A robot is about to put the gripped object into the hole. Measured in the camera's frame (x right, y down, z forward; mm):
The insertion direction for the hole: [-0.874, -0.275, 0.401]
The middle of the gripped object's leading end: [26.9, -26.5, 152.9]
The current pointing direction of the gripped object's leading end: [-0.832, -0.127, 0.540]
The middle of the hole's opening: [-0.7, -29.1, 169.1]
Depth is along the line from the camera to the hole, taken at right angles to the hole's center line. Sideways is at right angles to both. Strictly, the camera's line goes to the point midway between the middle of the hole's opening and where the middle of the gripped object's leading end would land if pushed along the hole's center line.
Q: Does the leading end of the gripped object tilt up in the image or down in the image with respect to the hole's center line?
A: Down

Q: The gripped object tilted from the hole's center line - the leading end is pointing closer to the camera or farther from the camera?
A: Farther

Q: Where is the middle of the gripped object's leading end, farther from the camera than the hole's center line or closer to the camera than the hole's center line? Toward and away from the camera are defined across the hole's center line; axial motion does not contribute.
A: Closer

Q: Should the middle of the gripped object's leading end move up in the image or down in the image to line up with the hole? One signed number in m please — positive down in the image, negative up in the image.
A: 0.0064
